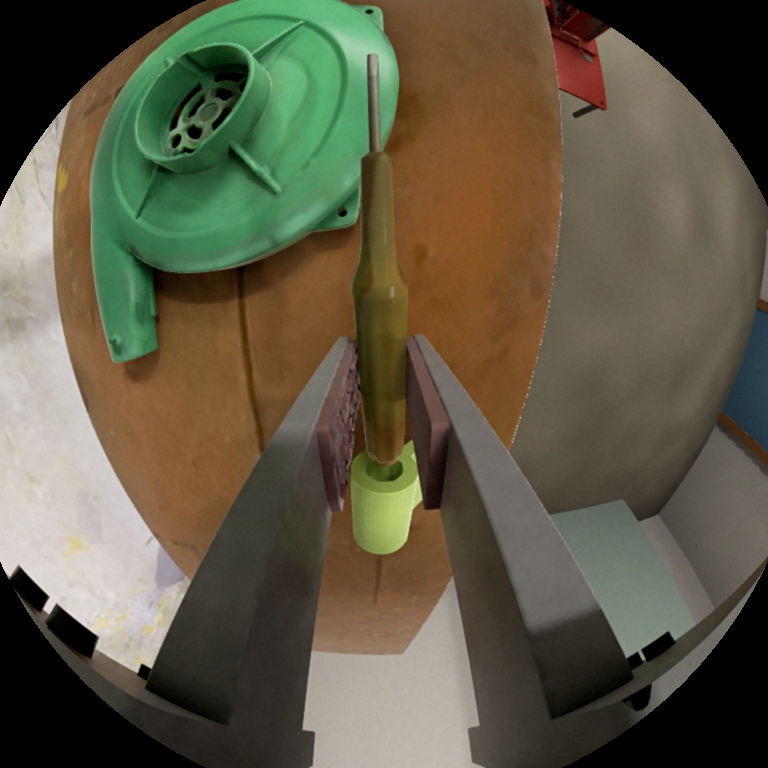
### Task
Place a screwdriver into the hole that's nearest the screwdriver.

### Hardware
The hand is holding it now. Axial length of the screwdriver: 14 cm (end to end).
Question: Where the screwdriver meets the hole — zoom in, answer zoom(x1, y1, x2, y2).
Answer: zoom(270, 330, 480, 540)
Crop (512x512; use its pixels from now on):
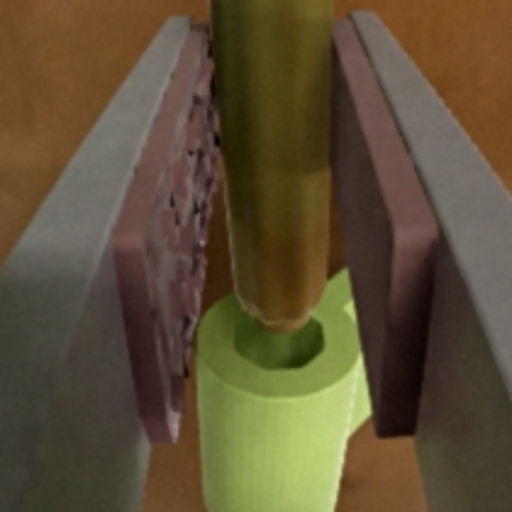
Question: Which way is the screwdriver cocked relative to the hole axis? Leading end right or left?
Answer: right
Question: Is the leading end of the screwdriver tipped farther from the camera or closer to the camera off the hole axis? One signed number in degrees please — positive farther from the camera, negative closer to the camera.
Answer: 5
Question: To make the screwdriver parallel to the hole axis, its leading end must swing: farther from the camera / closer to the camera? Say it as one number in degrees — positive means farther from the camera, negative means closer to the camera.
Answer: -5
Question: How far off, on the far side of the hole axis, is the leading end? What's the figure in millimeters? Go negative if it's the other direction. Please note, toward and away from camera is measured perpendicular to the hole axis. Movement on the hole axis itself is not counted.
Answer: -3.7
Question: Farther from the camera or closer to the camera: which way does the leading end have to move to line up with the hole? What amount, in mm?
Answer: farther, 3.7 mm
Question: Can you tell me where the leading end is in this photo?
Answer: (281, 317)
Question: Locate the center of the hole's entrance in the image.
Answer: (278, 336)
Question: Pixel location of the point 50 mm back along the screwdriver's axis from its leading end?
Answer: (272, 41)
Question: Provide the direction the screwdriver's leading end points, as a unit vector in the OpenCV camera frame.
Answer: [0.03, 0.84, 0.54]
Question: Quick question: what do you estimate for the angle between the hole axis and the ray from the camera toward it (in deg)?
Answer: 46 deg
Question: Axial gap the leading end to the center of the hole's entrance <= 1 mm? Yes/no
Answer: no
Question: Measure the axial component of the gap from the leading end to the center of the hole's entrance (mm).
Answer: 8.1 mm
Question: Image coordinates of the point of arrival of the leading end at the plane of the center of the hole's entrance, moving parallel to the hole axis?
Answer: (279, 351)
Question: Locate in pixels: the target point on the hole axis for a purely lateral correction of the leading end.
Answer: (280, 302)
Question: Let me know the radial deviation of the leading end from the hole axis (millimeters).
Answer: 3.7 mm
